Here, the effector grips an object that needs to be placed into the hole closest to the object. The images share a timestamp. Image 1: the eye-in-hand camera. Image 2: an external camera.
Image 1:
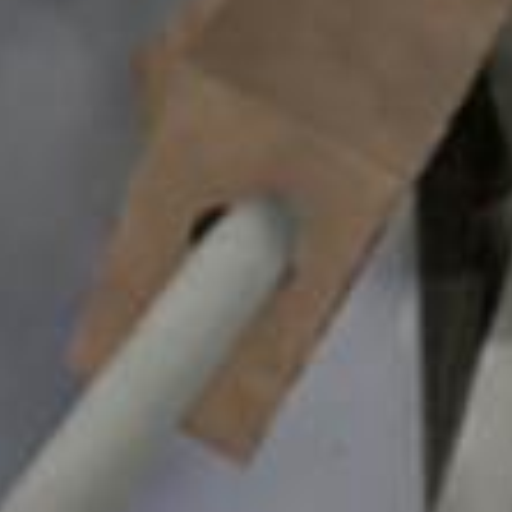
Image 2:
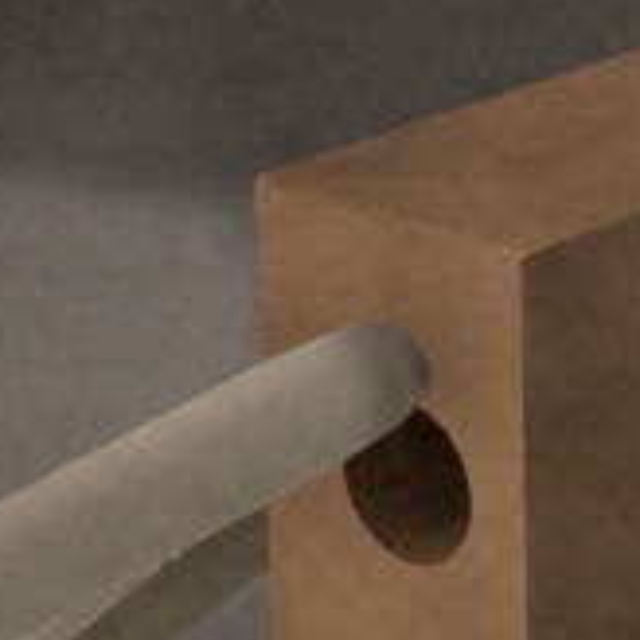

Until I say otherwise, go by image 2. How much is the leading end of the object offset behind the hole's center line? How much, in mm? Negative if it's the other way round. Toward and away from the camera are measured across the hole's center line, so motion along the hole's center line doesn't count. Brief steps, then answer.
Image 2: leading end at [412, 353], hole at [406, 481]
Image 1: leading end at [282, 203], hole at [241, 252]
Let g be the gap along the axis, d the offset away from image 2's camera, and s the offset downward in image 2
s ≈ -6.9 mm
In image 2 it looks -3.2 mm out along the axis: 0.75 g + 0.67 d + 0.01 s = -3.2
In image 1 it looks 0.5 mm across the axis (right is positive): -0.82 d + 0.58 s = 0.5
Solving: g = 0.7 mm, d = -5.5 mm
=> -5.5
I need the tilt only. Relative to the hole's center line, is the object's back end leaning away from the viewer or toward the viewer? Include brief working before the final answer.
Leading end at [412, 353]
20 mm back along its center line: [154, 492]
If it were straight, that would be at [161, 449]
The difference has a component of 26.8 px away from the viewer
At about 11.49 px/mm, that's 26.8 / 11.49 = 2.3 mm
Its back end leans asin(2.3 / 20) = 7° that way, so its leading end points toward the viewer
=> away
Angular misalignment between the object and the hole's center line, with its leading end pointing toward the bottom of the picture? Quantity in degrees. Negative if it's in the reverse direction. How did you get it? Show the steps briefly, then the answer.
Leading end at [412, 353]
20 mm back along its center line: [154, 492]
If it were straight, that would be at [161, 449]
The difference has a component of 37.0 px toward the bottom of the picture
At about 18.08 px/mm, that's 37.0 / 18.08 = 2.0 mm
Its back end leans asin(2.0 / 20) = 6° that way, so its leading end points toward the top of the picture
=> -6
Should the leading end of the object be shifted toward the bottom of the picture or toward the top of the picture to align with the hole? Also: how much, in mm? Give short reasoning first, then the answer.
Leading end at [412, 353], hole at [406, 481]
Gap along the axis ≈ 0.7 mm
Pushed straight in, it lands at [421, 350]
Its miss has a component of 117.2 px toward the top of the picture
Scale that way ≈ 17.0 px/mm
Offset = 117.2 / 17.0 = 6.9 mm
=> down, 6.9 mm
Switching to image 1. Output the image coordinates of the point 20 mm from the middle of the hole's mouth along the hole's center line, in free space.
[143, 399]
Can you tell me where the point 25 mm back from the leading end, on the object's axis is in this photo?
[130, 409]
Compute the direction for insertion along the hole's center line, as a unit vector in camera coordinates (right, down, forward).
[0.48, -0.65, 0.59]
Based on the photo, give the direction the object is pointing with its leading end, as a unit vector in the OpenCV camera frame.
[0.54, -0.70, 0.46]
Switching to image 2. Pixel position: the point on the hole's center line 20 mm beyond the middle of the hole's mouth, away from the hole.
[159, 583]
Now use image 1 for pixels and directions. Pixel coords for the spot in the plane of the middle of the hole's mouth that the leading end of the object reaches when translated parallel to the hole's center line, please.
[286, 198]
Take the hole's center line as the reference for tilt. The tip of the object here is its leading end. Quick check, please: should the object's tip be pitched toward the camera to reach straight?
No
